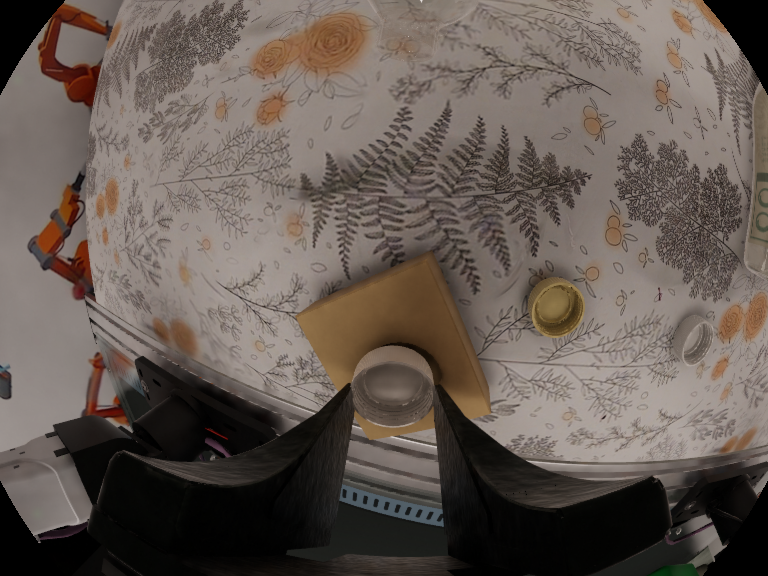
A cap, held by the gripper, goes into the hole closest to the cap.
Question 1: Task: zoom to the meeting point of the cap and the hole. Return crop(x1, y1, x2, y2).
crop(300, 230, 490, 420)
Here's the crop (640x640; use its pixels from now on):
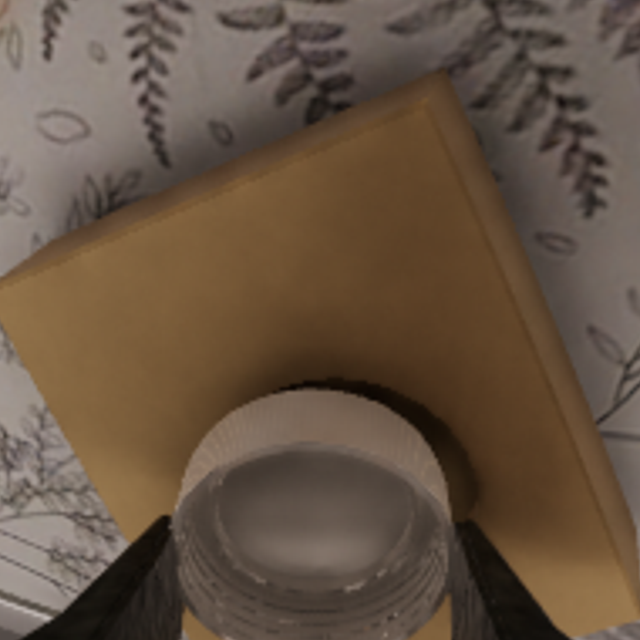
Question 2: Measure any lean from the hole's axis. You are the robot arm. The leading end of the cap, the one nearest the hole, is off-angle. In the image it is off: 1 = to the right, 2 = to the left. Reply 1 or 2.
2
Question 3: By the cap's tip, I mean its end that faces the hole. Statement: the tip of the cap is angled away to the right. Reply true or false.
false
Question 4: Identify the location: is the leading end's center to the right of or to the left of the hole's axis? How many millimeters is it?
4.5 mm left
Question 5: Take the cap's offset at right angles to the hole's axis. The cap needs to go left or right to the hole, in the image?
Right
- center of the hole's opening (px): (346,495)
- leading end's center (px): (314,497)
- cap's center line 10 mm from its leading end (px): (312,536)
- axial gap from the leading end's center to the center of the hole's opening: 4.4 mm
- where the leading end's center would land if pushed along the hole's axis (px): (320,482)
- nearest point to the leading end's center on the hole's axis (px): (341,510)
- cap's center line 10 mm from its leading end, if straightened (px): (299,535)
